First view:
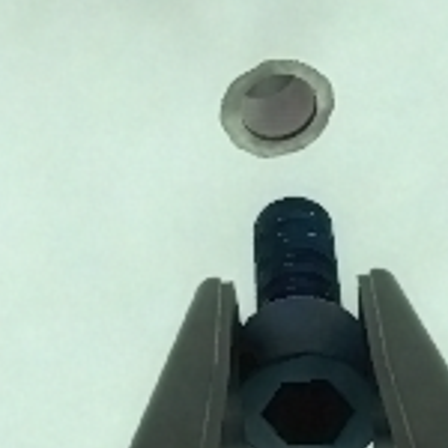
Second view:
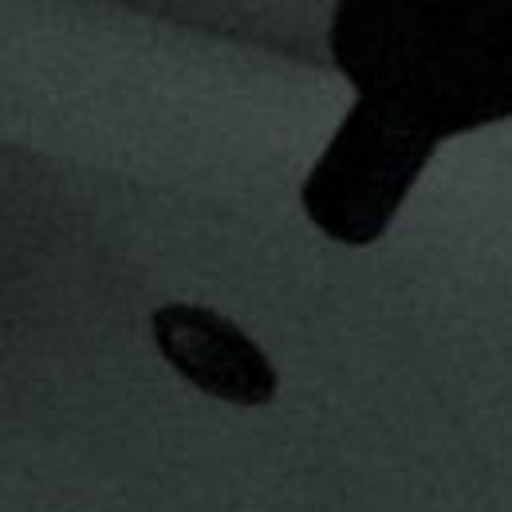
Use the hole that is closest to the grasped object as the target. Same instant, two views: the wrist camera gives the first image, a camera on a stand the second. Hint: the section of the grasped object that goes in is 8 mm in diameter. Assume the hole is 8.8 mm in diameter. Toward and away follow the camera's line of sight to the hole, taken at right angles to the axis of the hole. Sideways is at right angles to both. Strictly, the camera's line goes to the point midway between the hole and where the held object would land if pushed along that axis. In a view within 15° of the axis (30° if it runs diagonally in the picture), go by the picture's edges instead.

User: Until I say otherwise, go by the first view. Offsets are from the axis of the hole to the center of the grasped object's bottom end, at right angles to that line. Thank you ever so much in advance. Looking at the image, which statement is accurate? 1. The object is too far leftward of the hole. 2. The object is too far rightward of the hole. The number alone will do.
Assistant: 1
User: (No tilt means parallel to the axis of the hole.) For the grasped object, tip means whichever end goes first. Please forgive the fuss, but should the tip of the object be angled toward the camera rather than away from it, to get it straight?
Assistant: Yes
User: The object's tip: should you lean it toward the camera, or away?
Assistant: toward
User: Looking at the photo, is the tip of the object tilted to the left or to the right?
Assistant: To the right.
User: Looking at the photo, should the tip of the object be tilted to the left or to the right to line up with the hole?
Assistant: To the left.
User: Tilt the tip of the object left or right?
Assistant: Left
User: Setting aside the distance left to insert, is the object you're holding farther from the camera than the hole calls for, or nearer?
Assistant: Farther
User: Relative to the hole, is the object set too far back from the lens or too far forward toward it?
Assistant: Too far back from the lens, 1 mm.
